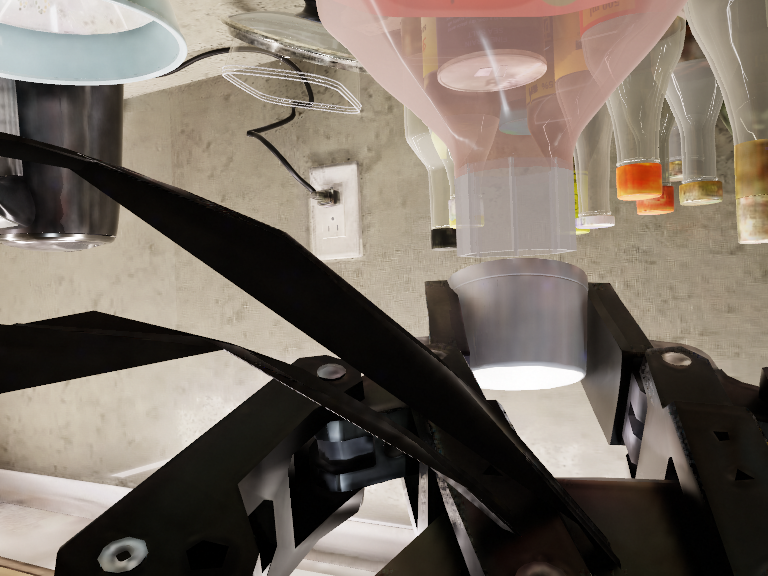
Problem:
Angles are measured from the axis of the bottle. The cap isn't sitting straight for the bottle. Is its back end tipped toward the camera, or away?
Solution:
Toward
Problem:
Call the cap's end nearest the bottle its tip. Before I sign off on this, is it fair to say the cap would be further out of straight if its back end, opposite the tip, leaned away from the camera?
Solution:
No
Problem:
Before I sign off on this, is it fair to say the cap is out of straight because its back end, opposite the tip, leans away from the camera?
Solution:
No
